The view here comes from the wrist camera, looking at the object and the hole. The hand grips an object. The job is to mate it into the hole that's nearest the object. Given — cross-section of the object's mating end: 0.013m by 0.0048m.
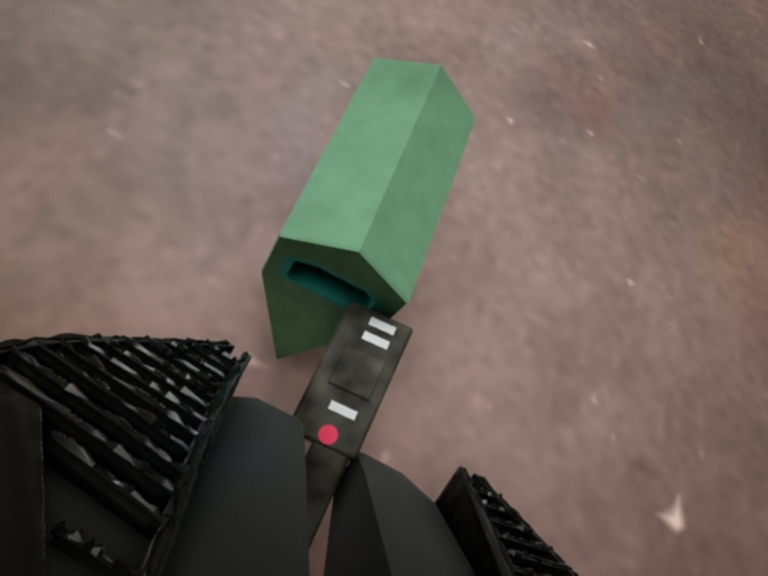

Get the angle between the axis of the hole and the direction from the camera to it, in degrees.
60 degrees
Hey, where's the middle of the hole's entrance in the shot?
(331, 287)
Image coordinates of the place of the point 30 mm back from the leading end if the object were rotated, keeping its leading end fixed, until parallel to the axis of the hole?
(323, 467)
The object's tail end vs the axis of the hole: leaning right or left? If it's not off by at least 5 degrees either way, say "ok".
ok
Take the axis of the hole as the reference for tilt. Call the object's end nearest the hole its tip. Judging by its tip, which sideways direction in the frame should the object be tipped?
Left
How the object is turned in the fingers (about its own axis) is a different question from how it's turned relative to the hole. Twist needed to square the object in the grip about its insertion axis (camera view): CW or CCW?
CW
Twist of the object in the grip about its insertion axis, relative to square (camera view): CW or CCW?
CCW
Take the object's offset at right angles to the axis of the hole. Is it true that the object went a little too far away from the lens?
Yes
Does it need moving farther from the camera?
No.
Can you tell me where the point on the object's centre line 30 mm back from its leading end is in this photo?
(309, 467)
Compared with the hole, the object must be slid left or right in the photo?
Left
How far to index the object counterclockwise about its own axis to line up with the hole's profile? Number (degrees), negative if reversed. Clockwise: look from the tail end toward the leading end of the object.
-14
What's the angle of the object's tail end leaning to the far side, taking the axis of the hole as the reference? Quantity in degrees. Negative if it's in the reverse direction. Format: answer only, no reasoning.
9
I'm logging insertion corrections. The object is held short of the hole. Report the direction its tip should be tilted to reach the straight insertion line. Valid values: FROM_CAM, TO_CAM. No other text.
FROM_CAM
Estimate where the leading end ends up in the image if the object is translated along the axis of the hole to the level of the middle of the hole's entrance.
(382, 314)
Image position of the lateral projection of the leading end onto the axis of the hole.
(330, 290)
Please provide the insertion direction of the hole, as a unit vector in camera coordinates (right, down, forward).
[0.31, -0.79, 0.52]
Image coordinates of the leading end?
(381, 317)
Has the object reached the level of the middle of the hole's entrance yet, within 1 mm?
yes
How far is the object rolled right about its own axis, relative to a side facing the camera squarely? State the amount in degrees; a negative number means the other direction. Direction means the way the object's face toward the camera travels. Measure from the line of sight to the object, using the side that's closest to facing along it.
-3
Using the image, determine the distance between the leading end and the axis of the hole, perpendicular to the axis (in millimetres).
10.8 mm
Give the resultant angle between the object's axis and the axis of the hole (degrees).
10 degrees
